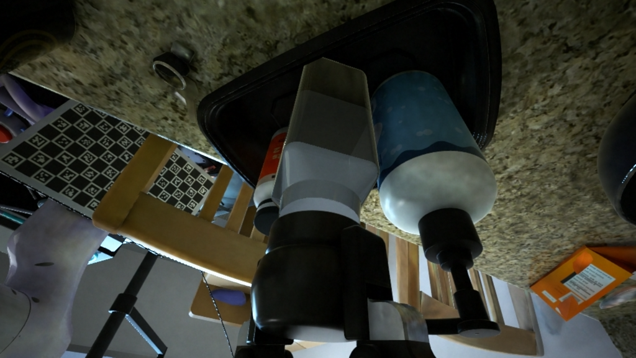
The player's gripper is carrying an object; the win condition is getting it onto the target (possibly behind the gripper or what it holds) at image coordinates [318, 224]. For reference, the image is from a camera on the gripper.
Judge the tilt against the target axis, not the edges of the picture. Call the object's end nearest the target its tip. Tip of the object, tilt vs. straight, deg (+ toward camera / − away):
3.9°
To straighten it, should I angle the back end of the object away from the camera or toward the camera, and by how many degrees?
Toward the camera, 3.9 degrees
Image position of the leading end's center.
(318, 235)
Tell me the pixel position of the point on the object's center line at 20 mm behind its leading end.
(314, 276)
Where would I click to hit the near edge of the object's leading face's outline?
(320, 209)
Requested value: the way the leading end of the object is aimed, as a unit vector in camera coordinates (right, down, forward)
[0.08, -0.77, 0.63]
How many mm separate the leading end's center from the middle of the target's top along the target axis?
6.4 mm
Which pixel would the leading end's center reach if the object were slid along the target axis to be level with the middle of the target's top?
(319, 224)
